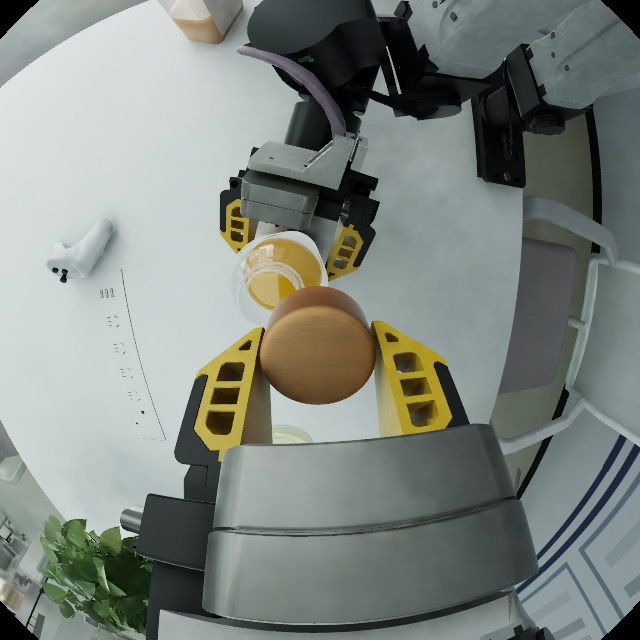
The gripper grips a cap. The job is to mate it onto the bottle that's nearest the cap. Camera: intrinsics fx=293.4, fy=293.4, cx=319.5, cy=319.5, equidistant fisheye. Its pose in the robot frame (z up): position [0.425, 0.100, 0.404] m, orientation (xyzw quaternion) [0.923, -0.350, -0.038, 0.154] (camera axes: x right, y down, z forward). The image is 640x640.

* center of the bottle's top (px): (268, 301)
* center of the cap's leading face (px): (317, 332)
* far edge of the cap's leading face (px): (308, 372)
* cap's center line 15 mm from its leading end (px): (317, 348)
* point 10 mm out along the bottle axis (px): (266, 306)
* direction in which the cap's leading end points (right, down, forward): [-0.02, -0.44, 0.90]
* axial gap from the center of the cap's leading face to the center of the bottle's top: 9 mm
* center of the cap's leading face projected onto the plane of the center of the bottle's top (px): (316, 326)
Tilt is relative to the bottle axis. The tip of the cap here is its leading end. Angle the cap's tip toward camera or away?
away
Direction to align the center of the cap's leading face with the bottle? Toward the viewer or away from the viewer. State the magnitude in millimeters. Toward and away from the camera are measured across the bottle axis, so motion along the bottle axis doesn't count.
toward, 9 mm
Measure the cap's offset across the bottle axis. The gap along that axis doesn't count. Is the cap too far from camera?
Yes
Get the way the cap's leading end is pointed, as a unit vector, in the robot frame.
[0.10, 0.09, -0.99]
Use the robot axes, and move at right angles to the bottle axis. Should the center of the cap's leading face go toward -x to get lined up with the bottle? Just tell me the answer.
yes
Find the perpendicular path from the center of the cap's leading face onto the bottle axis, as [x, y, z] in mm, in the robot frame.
[-9.2, 26.5, 0.0]
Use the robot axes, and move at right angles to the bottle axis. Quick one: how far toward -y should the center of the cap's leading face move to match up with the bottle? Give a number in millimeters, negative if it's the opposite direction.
-26
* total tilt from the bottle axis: 7.8°
